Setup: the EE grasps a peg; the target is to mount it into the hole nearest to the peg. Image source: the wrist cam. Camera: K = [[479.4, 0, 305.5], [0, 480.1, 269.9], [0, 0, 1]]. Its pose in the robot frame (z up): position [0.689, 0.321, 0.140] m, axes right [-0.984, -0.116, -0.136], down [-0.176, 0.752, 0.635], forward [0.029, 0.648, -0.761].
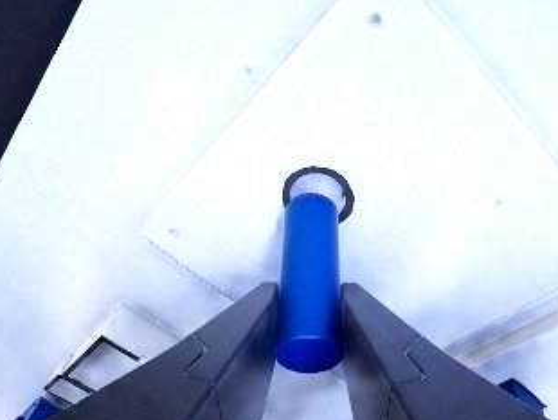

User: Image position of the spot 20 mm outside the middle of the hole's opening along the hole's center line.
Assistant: (308, 237)

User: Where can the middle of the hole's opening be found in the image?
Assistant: (317, 198)

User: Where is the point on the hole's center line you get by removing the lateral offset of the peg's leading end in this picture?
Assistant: (315, 207)

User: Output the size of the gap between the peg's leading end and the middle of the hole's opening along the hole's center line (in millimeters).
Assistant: 5.0 mm

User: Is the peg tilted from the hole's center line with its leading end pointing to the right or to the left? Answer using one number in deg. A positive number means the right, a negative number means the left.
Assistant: -8

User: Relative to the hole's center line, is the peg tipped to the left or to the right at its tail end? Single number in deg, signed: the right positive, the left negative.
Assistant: +8

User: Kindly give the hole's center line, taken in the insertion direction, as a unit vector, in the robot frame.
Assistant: [0.00, 0.00, -1.00]

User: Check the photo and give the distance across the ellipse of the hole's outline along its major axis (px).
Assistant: 57 px

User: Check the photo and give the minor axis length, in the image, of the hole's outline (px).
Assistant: 49 px

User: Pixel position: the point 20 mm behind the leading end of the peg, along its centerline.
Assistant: (310, 262)

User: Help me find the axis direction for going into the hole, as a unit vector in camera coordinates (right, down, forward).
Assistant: [0.14, -0.63, 0.76]

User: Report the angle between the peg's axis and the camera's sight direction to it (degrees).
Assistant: 41 deg

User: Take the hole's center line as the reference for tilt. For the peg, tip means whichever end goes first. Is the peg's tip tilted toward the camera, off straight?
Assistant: Yes.

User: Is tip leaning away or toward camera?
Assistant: toward

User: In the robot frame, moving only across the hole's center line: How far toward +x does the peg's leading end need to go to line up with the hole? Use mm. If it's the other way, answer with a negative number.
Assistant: -0.9

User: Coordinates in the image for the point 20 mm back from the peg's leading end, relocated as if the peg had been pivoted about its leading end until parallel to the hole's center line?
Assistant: (301, 254)

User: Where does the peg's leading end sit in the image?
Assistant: (311, 213)

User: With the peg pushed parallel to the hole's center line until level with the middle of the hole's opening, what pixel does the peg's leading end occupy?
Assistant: (313, 204)

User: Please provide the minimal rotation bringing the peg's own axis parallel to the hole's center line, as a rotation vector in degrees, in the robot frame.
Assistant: [8, 8, 0]

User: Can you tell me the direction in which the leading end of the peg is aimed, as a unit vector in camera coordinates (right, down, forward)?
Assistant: [0.01, -0.75, 0.67]

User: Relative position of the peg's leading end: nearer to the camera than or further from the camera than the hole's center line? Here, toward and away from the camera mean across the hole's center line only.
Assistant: further

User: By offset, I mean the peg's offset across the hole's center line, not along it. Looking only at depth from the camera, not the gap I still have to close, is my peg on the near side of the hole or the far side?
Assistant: It's on the far side.

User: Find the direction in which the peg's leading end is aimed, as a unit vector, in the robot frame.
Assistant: [0.14, -0.13, -0.98]
